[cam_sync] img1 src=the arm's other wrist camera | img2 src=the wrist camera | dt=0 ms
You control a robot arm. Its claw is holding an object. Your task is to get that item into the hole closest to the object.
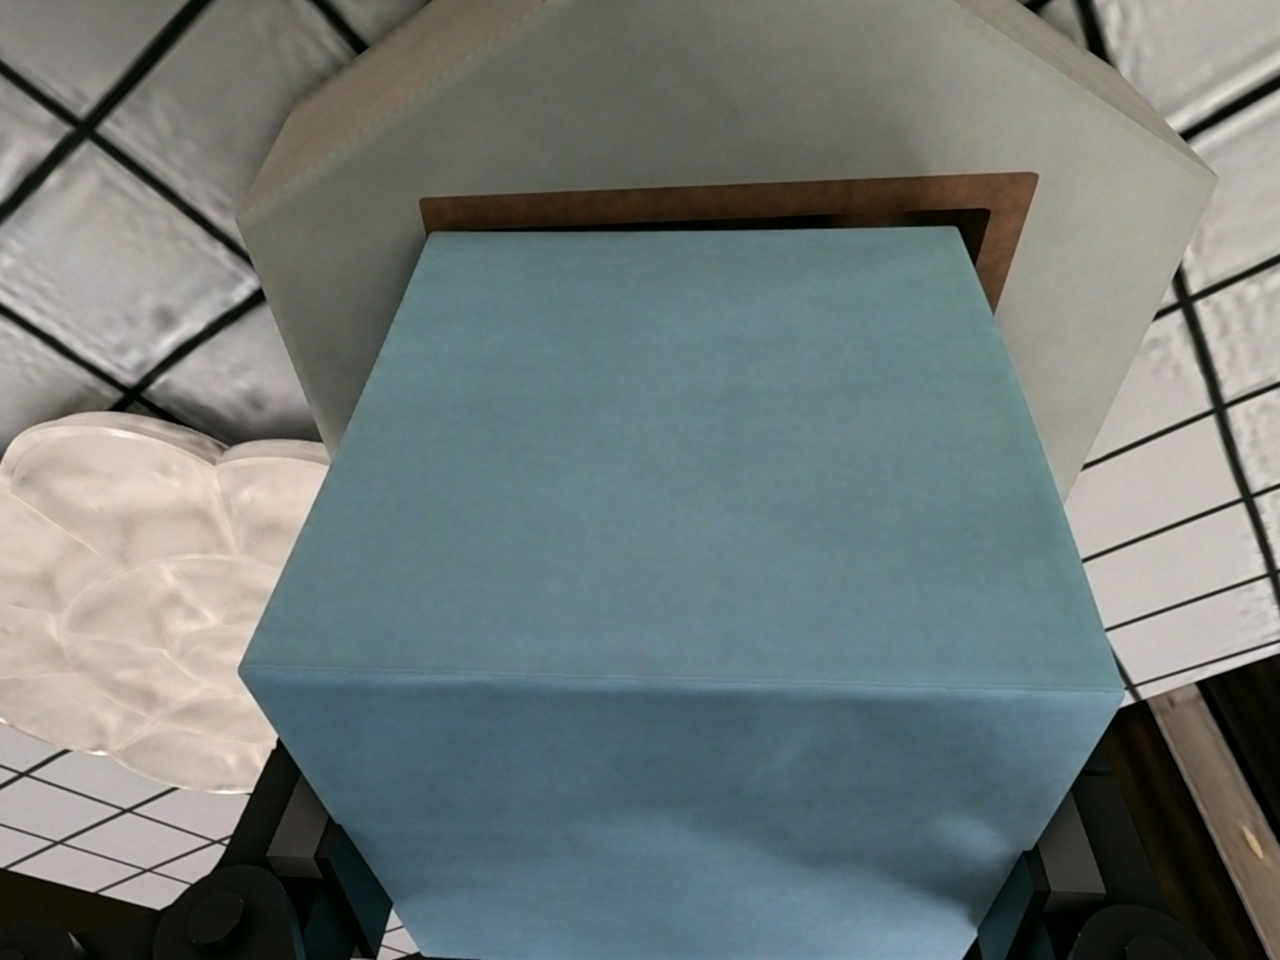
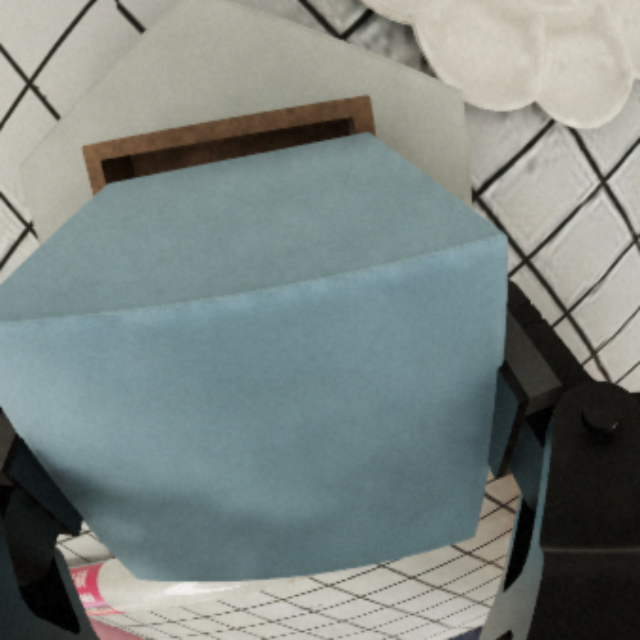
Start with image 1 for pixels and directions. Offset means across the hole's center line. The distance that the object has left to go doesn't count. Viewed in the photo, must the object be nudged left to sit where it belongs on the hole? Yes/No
No
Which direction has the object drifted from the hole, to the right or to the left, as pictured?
It has drifted to the left.
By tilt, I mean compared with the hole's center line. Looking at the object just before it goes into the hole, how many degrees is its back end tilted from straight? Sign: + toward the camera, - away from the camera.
+2.6°
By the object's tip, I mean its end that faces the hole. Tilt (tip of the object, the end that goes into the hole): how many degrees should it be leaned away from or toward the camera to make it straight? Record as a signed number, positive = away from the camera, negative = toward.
-2.6°
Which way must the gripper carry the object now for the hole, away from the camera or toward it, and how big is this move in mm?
Away from the camera, 3.6 mm.
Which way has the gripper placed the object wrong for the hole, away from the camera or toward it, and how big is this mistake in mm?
Toward the camera, 3.6 mm.
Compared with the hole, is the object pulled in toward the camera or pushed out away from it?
Pulled in
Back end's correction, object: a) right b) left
a
